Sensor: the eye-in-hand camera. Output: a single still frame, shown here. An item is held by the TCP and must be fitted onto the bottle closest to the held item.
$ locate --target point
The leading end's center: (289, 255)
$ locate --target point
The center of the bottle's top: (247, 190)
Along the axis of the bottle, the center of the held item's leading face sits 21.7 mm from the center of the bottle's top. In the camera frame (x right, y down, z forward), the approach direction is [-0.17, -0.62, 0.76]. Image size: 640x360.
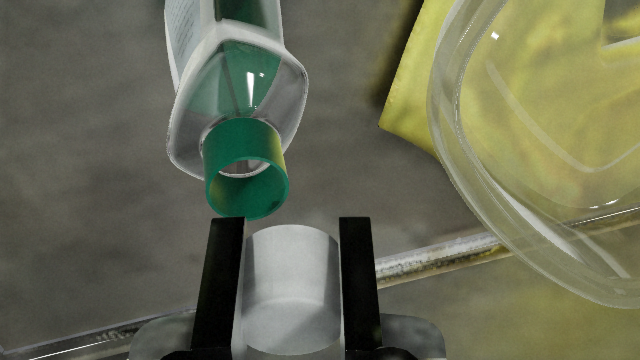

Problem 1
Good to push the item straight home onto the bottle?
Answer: Not yet. Tilt the item's tail end 8° to the right and 9° nearer to the camera, pivoting on its leading end. Shift the item 7 mm to the left and 3 mm nearer to the camera. Then slide it straight on.
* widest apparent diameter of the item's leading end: 103 px
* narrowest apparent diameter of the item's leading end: 60 px
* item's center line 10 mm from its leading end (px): (290, 294)
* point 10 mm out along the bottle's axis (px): (251, 217)
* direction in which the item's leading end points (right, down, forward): [-0.03, -0.75, 0.66]
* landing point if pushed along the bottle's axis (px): (277, 193)
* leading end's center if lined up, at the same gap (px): (257, 252)
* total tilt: 12°
